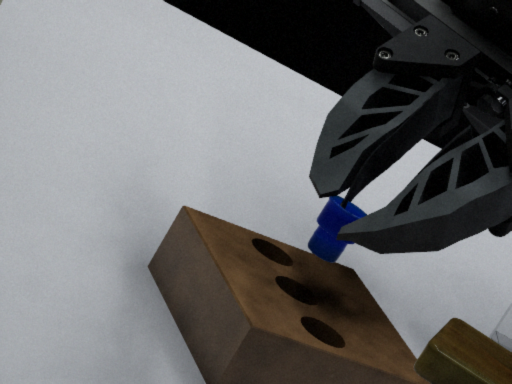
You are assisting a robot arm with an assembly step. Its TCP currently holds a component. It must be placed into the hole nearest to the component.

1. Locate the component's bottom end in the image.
(320, 254)
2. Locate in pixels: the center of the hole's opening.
(296, 290)
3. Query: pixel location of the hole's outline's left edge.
(275, 277)
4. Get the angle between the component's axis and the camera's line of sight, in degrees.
76
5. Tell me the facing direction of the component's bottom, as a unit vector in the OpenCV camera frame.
[-0.52, 0.82, 0.23]
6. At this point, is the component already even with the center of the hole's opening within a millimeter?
No
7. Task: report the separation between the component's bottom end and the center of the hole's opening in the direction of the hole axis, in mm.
15
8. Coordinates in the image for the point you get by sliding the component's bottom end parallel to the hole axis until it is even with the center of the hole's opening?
(298, 290)
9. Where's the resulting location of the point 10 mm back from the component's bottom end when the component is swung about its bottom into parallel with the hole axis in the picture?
(334, 231)
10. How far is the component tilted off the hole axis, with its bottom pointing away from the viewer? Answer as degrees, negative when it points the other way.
-3
